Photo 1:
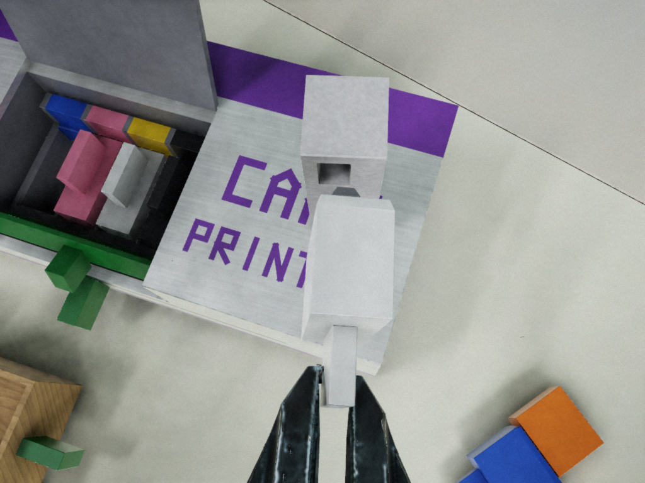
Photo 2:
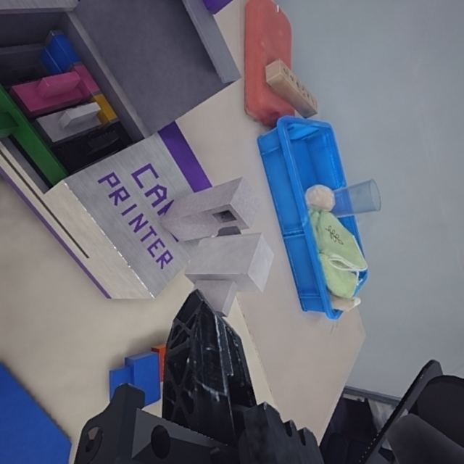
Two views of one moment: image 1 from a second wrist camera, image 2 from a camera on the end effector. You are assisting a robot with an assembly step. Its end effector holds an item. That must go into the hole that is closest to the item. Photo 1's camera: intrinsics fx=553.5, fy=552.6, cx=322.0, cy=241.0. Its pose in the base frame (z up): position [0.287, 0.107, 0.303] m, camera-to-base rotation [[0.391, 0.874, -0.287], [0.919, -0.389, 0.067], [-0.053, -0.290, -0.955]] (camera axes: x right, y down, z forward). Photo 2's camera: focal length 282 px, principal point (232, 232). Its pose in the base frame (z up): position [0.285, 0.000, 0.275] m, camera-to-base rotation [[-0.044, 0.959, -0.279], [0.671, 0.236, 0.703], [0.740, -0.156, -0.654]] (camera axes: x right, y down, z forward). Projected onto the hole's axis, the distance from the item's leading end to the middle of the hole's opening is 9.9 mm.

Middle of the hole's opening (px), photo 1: (334, 174)
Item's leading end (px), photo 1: (343, 194)
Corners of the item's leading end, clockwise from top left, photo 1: (334, 184), (357, 186), (351, 203), (330, 201)
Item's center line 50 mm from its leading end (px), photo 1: (335, 371)
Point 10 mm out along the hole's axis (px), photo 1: (332, 204)
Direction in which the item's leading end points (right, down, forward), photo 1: [0.06, -0.95, 0.31]
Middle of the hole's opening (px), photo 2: (224, 216)
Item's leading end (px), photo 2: (231, 229)
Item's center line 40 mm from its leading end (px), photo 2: (209, 281)
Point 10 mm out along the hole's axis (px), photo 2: (218, 227)
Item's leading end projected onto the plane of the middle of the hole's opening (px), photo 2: (236, 217)
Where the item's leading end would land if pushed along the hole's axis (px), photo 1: (345, 162)

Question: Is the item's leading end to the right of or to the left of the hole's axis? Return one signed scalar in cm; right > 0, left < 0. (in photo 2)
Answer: 0.80

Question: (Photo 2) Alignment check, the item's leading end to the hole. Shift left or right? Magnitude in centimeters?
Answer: Left, 0.80 cm

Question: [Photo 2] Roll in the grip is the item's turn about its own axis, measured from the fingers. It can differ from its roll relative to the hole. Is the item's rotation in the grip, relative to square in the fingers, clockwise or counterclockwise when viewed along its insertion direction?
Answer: Clockwise

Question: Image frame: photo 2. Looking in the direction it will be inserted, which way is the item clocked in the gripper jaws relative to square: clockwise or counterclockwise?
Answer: Clockwise

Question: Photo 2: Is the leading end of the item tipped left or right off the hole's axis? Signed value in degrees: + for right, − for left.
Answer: -1

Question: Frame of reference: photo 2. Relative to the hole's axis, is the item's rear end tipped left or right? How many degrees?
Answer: Right, 1°

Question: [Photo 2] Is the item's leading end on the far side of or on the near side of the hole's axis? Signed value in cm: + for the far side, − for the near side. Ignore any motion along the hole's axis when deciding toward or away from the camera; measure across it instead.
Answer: -0.50

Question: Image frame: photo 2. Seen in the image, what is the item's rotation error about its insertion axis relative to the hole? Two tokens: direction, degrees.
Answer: clockwise 6

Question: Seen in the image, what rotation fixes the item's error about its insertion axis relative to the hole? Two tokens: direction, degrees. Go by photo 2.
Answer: anticlockwise 6

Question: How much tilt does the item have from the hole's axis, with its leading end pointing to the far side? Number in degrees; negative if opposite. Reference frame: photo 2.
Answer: 1

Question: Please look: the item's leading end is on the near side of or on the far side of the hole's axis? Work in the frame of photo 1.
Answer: Near side

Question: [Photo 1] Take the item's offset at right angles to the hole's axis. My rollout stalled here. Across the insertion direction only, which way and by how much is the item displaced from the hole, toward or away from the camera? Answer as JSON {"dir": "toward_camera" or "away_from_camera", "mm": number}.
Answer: {"dir": "toward_camera", "mm": 8.9}

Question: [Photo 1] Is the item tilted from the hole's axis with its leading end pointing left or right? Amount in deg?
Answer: 0°
